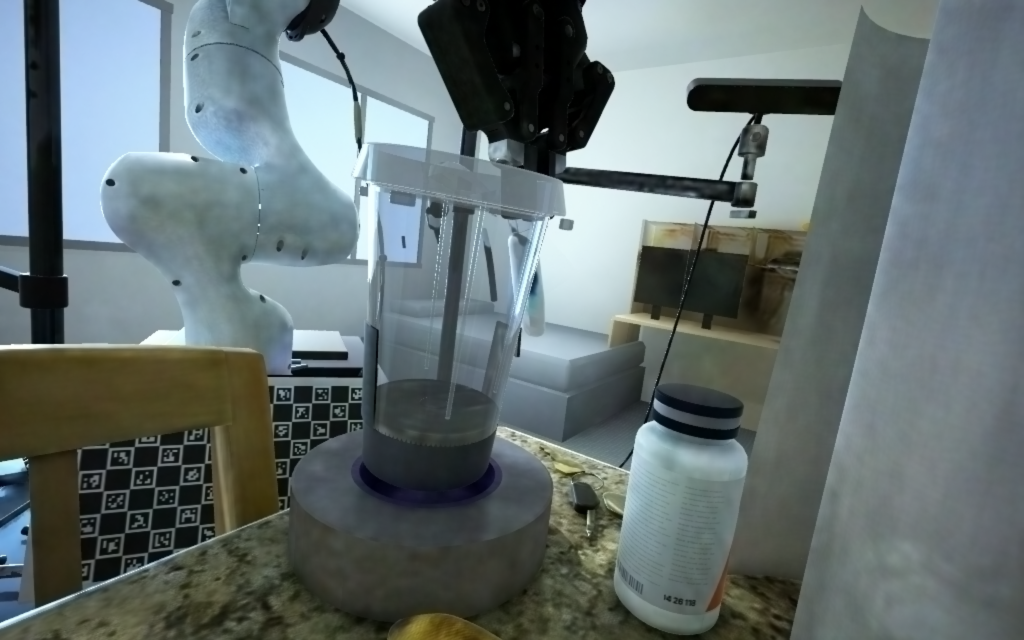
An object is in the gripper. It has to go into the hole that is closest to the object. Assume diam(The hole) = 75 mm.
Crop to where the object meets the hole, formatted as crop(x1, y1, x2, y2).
crop(40, 50, 630, 640)
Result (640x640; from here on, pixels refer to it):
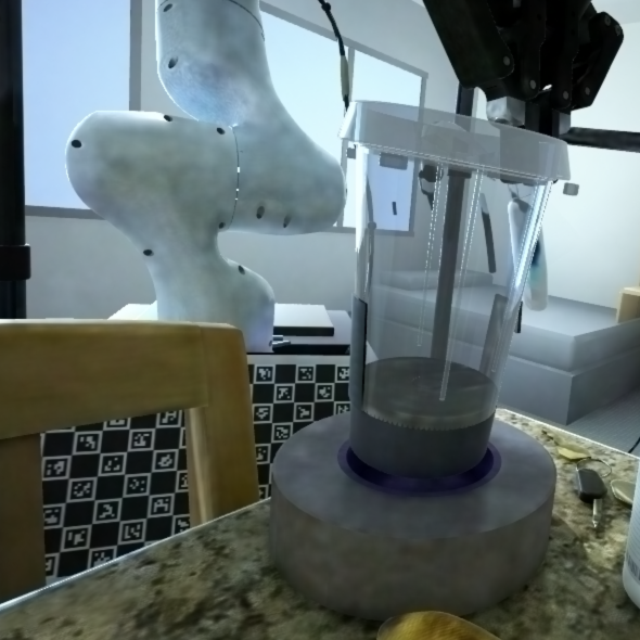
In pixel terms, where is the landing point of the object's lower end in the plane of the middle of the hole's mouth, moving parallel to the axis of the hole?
(418, 451)
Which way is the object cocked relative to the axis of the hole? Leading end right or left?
Left
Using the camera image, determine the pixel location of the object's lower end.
(419, 440)
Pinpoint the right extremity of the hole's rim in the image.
(493, 457)
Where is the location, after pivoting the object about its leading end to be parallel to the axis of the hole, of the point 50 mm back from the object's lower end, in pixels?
(428, 347)
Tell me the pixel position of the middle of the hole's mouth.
(421, 454)
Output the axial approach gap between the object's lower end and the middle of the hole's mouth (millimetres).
6 mm
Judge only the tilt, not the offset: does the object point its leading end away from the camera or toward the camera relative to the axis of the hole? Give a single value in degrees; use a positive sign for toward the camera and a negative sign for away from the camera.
-5
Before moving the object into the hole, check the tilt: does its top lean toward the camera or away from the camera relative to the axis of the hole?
Toward
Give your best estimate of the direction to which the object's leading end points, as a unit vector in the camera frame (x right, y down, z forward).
[-0.16, 0.96, 0.22]
